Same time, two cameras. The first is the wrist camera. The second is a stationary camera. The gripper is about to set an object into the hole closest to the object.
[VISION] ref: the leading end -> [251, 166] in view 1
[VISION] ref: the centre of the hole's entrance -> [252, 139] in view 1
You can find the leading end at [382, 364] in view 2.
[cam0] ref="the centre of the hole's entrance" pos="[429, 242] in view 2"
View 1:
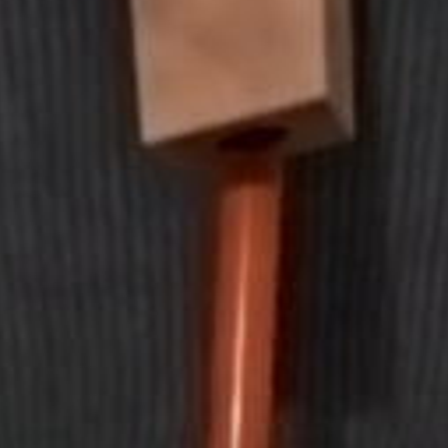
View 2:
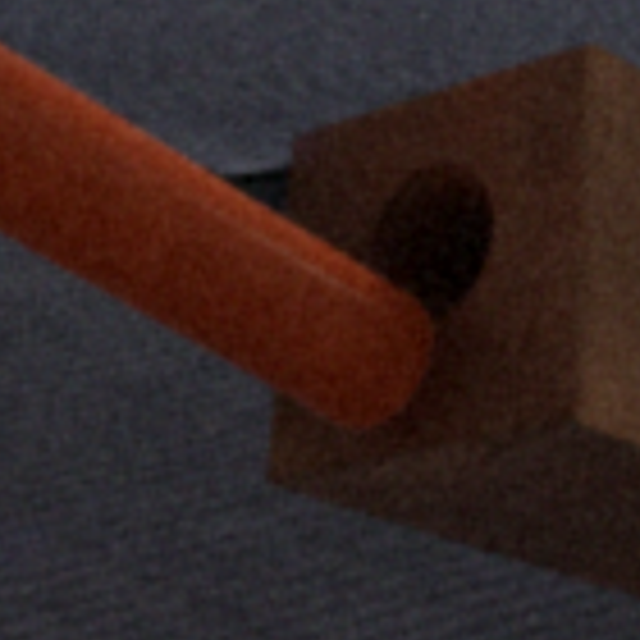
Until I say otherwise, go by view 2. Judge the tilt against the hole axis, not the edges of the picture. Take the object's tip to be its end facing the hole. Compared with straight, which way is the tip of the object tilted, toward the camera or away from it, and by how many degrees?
Toward the camera, 8°

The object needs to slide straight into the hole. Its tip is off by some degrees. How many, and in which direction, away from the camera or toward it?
8 degrees, toward the camera.

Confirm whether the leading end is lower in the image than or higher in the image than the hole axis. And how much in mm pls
Lower, 7.2 mm

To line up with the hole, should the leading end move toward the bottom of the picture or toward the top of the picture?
Up

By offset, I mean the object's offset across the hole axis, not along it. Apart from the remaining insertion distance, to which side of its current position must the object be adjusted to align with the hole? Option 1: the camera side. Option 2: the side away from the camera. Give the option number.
2

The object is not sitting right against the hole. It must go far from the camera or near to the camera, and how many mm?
Far from the camera, by 1.4 mm.

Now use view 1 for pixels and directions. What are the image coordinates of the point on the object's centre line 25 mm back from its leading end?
[242, 356]

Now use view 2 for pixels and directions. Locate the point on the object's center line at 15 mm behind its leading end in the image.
[176, 243]

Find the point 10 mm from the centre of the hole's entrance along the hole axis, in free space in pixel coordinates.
[301, 189]

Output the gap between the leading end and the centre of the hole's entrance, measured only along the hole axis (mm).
1.3 mm

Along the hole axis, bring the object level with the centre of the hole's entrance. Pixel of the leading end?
[398, 370]

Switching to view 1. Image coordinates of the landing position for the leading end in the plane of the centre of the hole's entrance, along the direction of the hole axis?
[251, 155]
